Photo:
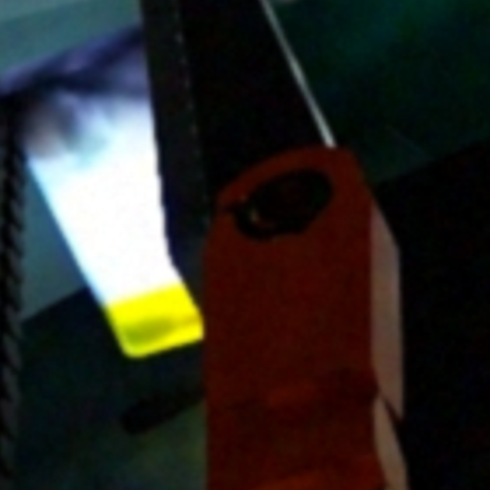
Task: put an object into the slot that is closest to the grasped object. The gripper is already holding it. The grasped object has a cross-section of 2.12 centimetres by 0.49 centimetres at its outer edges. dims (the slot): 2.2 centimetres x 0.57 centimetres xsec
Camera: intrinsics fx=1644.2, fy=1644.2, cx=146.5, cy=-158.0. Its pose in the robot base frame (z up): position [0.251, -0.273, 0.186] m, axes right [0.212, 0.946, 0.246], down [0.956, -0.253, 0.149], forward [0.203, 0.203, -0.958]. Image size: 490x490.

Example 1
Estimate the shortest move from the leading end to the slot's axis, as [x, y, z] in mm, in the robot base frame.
[0.5, -2.3, -2.2]
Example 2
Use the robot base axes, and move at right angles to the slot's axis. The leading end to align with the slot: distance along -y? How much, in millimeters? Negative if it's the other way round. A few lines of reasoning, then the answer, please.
Move right ≈ -2.5 mm, along [-0.20, 0.98, 0.07]
Move to the far side ≈ 2.0 mm, along [-0.01, 0.07, -1.00]
y: -2.5 × 0.98 + 2.0 × 0.07 = -2.3 mm
So: 2.3
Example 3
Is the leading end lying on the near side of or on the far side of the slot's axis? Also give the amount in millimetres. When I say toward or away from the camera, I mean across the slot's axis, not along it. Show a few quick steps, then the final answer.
Leading end at (221, 328), slot at (216, 375)
Gap along the axis ≈ 5.8 mm
Pushed straight in, it lands at (242, 374)
Its miss has a component of 10.8 px to the near side
Scale that way ≈ 5.27 px/mm
Offset = 10.8 / 5.27 = 2.0 mm
So: near side, 2.0 mm
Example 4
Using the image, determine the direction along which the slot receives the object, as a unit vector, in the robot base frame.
[0.98, 0.20, 0.00]
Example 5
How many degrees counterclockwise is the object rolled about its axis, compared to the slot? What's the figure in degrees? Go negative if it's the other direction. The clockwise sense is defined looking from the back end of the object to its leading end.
-30
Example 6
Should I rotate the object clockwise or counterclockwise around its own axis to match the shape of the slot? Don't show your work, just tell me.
counterclockwise
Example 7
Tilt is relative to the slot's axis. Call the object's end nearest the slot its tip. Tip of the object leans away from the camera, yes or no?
No
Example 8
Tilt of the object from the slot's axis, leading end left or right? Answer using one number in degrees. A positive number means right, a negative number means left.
1
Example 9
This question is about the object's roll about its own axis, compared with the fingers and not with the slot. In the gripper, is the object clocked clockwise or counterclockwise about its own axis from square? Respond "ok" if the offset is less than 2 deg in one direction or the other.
clockwise
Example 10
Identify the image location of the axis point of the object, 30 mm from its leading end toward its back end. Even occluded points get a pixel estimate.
(94, 73)
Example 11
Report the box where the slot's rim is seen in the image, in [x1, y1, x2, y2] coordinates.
[120, 317, 311, 433]
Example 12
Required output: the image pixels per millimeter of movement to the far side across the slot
5.2
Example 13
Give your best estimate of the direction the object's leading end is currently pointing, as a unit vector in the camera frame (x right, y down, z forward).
[0.43, 0.89, 0.18]
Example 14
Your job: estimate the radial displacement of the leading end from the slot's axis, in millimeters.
3.2 mm
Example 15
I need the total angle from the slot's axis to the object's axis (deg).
4 deg
